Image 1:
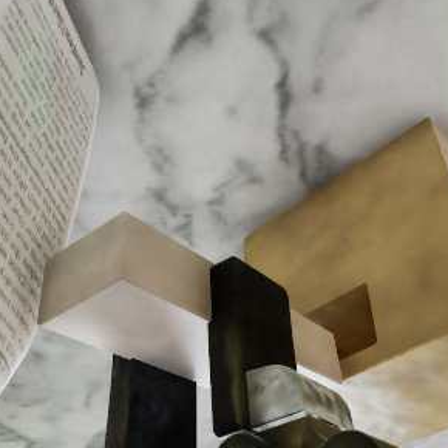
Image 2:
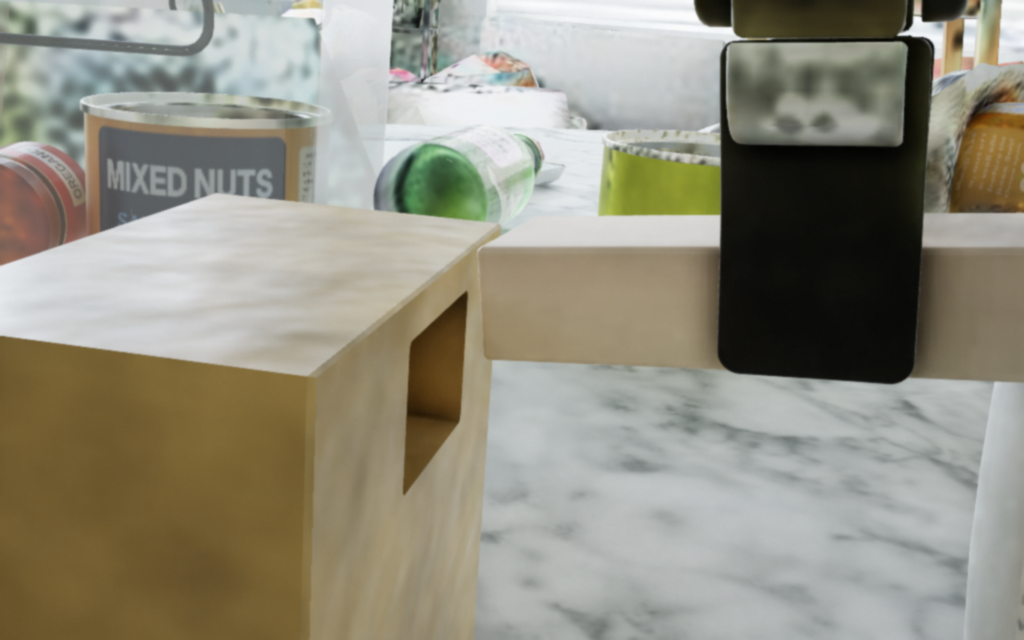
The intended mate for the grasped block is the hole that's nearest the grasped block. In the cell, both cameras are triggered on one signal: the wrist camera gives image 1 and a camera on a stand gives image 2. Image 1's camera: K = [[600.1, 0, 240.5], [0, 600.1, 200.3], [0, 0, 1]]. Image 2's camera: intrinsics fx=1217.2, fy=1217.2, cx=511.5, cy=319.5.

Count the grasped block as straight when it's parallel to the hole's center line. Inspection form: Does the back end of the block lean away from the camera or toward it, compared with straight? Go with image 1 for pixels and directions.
The back end leans 10° toward the camera.
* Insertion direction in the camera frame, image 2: [-0.98, -0.12, 0.18]
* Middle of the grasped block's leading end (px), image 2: (509, 283)
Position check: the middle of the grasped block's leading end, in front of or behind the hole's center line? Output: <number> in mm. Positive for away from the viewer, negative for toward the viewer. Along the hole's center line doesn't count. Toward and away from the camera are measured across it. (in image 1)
-5
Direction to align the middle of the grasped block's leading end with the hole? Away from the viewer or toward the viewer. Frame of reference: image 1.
Away
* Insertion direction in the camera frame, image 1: [0.71, 0.49, 0.50]
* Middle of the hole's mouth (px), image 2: (437, 385)
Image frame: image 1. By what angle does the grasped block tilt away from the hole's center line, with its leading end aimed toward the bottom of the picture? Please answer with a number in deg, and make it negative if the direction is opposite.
-1
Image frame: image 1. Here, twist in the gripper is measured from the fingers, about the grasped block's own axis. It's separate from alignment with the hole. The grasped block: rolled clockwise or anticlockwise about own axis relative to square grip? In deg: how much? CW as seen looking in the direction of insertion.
1° anticlockwise
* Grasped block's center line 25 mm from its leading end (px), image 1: (245, 346)
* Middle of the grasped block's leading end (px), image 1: (301, 372)
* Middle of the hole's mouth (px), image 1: (330, 331)
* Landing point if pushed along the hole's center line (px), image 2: (454, 277)
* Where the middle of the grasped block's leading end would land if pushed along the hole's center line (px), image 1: (319, 382)
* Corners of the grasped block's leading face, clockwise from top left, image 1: (263, 362), (334, 332), (344, 384), (269, 412)
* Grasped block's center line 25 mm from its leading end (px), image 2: (693, 286)
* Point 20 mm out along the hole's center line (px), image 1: (284, 304)
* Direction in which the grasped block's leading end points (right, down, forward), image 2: [-0.95, -0.03, 0.32]
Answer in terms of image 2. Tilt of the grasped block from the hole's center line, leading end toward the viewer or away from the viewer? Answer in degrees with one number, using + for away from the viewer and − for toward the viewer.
8
